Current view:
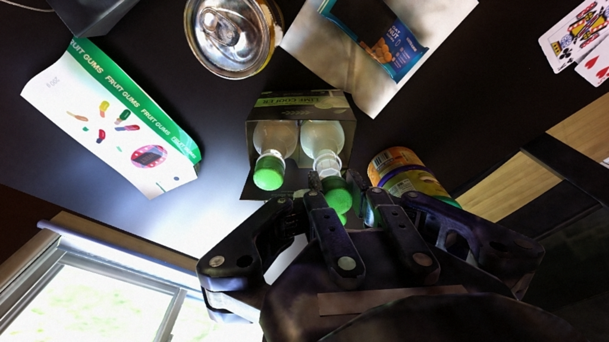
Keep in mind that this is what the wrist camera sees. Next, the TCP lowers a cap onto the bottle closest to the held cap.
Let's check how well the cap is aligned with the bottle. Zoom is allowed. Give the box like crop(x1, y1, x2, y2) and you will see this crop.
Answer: crop(270, 140, 370, 240)
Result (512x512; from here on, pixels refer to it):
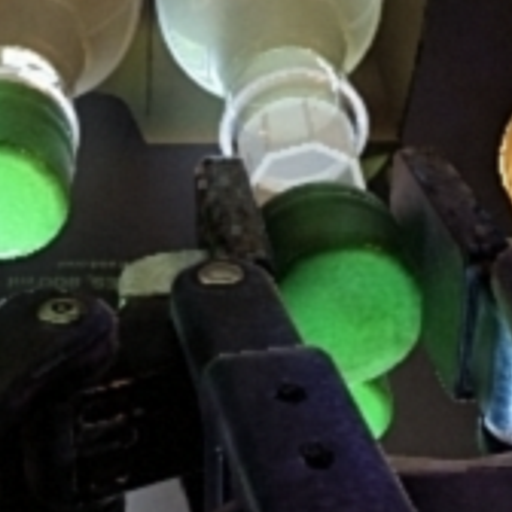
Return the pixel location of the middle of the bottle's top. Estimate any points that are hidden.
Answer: [305, 193]
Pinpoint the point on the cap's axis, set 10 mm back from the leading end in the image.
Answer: [331, 288]
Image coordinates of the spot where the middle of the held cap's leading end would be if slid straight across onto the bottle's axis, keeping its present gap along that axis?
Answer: [317, 256]
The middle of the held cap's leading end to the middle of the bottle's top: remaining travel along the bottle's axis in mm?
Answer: 16.1 mm
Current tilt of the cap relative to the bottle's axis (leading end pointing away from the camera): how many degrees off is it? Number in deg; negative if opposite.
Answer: 12
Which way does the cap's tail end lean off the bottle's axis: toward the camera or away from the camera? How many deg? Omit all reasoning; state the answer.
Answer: 12 deg toward
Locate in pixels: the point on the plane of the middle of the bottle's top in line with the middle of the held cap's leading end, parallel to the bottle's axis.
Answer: [307, 192]
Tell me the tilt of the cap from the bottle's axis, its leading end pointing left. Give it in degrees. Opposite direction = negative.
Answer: 5
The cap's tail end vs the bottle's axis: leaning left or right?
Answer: Right
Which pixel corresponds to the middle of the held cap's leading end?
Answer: [319, 256]
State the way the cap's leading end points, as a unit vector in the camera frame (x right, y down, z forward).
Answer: [-0.06, -0.39, 0.92]
